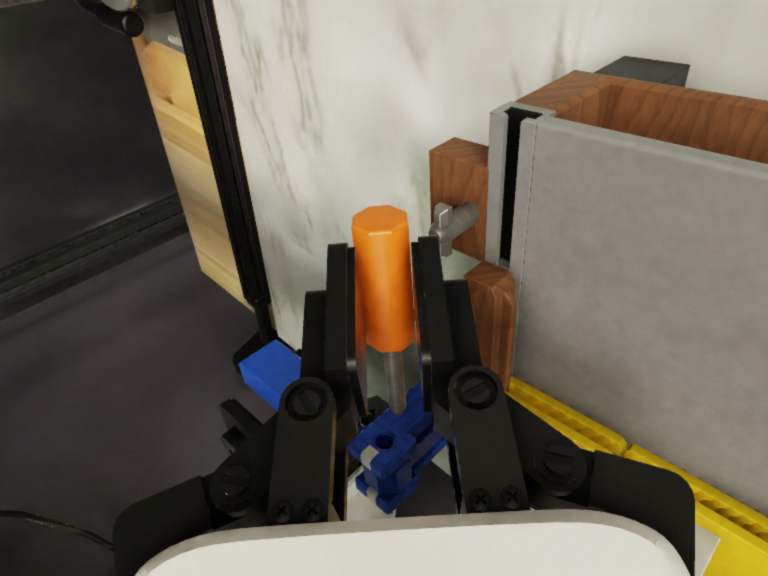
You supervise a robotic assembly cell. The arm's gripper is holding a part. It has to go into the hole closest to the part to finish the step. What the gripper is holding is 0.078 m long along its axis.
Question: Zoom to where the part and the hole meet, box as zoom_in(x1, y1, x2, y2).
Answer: zoom_in(340, 320, 490, 470)
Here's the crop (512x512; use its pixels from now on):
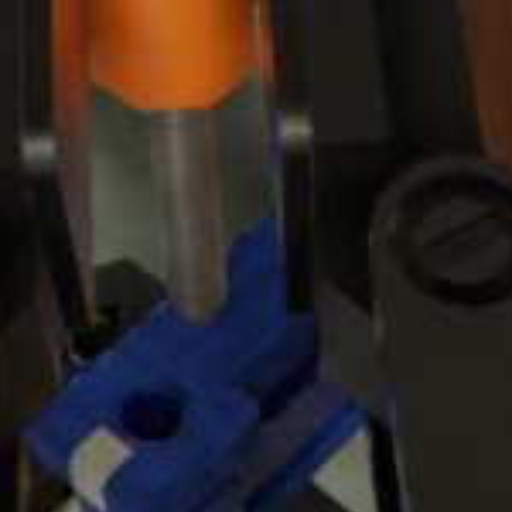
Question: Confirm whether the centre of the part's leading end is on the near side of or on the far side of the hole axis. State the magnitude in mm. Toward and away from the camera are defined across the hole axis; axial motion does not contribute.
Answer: near side, 1.6 mm
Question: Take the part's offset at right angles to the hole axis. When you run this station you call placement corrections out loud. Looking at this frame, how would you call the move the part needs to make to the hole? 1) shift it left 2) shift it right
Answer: 1
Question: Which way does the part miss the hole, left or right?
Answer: right
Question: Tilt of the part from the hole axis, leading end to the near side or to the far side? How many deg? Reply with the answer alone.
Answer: near side, 1°
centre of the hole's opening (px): (150, 409)
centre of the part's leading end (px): (199, 316)
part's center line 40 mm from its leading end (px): (170, 20)
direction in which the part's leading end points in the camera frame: [0.08, 0.80, 0.60]
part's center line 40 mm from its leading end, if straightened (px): (175, 24)
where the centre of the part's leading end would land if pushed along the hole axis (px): (207, 416)
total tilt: 1°
